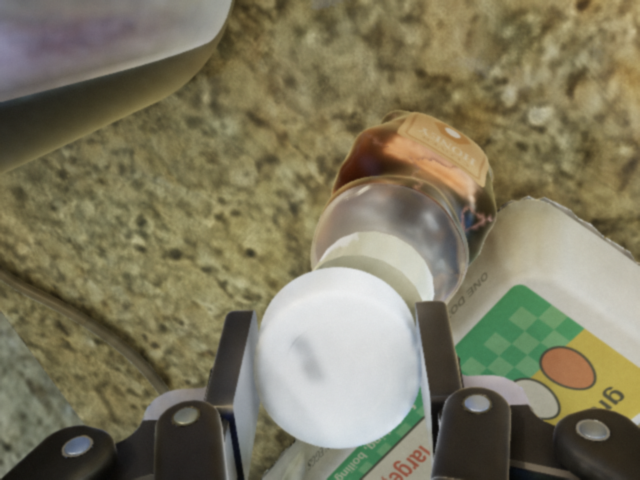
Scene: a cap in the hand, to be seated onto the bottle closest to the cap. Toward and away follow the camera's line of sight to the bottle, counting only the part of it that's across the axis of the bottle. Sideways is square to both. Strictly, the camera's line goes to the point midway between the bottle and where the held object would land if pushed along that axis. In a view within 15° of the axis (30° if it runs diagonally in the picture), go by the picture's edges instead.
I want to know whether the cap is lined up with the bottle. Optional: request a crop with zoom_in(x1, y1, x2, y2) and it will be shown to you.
zoom_in(180, 180, 480, 480)
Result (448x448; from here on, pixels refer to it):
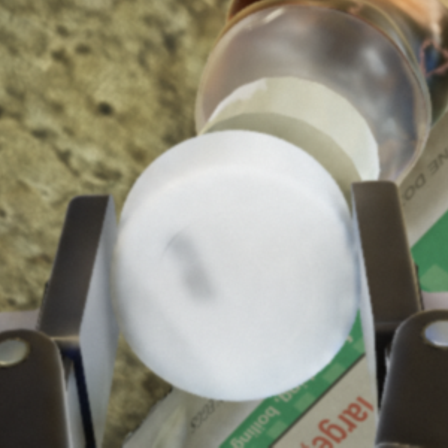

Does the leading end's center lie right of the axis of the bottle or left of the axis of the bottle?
Left

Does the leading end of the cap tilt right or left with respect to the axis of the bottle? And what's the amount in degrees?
Left, 9 deg

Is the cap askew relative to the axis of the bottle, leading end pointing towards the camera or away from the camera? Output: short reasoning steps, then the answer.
Leading end at x=235, y=244
10 mm back along its center line: x=235, y=266
If it were straight, that would be at x=219, y=276
The difference has a component of 14.1 px towards the camera
At about 4.9 px/mm, that's 14.1 / 4.9 = 2.9 mm
Its back end leans asin(2.9 / 10) = 17° that way, so its leading end points away from the camera
Final answer: Away

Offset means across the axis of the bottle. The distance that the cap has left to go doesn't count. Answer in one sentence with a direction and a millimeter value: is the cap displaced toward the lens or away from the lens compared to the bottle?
It is displaced 2.8 mm away from the lens.

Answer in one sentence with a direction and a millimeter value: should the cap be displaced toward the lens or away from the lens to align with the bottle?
It should be displaced 2.8 mm toward the lens.
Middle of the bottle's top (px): x=271, y=199
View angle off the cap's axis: 21 deg
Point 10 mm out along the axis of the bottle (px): x=258, y=227
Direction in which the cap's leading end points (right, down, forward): [0.04, -0.20, 0.98]
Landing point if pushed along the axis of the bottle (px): x=254, y=205
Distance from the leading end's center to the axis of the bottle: 3.7 mm
